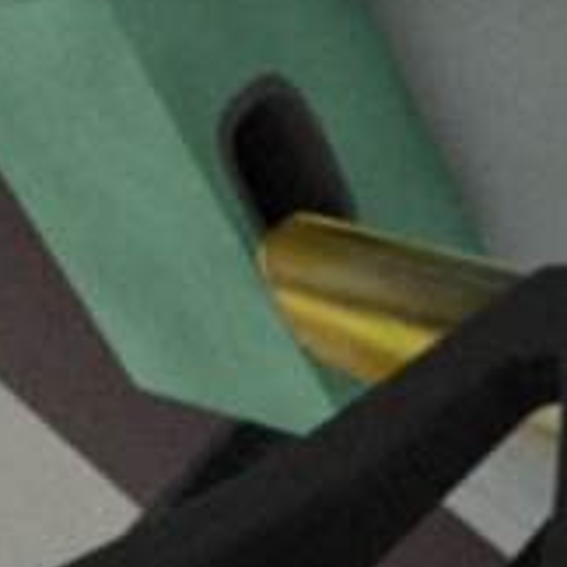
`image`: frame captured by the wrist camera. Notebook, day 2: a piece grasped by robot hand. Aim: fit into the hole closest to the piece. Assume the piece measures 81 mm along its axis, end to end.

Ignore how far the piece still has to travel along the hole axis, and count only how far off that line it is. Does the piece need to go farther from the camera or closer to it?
Farther from the camera, by 2 mm.
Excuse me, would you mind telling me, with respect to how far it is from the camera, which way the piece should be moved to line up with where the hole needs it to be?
Farther from the camera
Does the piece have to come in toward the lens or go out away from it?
out
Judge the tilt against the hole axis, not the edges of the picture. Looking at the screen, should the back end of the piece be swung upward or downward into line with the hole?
upward
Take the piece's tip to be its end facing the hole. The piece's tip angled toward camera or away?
away
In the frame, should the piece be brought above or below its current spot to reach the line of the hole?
Above
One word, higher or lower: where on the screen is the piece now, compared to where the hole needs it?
lower
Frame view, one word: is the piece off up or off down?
down
